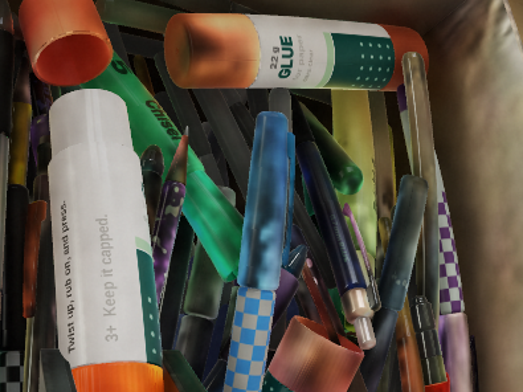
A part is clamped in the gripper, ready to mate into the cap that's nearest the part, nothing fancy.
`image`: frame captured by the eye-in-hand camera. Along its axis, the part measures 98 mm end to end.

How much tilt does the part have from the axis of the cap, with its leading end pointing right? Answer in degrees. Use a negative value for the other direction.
9
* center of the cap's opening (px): (73, 60)
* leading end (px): (87, 112)
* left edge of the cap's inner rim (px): (37, 71)
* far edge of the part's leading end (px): (94, 133)
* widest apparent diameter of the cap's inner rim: 75 px
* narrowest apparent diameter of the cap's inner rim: 49 px
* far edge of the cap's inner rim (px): (80, 82)
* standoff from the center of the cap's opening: 0.022 m
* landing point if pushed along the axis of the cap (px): (70, 60)
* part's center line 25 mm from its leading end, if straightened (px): (109, 181)
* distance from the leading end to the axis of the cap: 0.001 m
